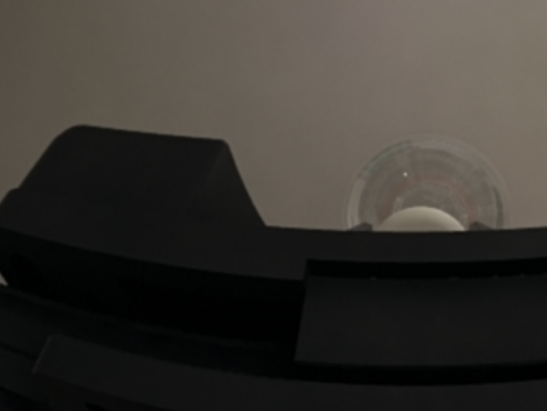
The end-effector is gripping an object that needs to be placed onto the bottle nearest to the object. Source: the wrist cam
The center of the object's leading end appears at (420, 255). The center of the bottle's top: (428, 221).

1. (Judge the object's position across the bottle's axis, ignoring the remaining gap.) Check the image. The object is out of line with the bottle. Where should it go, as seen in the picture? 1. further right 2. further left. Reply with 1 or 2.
1
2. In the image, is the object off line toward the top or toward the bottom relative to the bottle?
Toward the bottom
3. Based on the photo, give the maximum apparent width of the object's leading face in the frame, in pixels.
101 px
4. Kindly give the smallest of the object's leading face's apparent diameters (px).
96 px
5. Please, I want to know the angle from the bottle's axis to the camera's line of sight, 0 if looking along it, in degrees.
2 degrees
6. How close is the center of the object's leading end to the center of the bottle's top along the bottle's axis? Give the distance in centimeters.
Hard to tell when looking along the axis: roughly 0.00 to 1.50 cm. A side view would settle it.
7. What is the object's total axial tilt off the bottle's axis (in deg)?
1 degree
